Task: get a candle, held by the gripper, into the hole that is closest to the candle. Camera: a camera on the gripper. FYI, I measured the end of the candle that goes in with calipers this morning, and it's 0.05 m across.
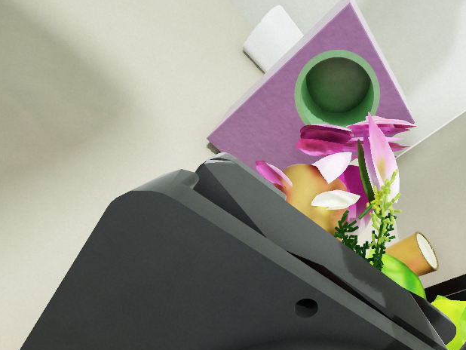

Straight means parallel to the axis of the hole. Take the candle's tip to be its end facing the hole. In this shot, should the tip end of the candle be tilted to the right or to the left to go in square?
It should be tilted to the left.
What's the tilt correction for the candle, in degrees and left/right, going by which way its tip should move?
14° left
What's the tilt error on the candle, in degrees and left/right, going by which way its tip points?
14° right
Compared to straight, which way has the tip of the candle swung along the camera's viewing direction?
Toward the camera
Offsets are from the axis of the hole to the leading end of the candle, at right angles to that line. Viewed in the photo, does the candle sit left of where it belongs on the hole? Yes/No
Yes
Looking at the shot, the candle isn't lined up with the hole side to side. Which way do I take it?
Right
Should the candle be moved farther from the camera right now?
No
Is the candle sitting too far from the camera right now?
Yes
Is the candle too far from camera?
Yes
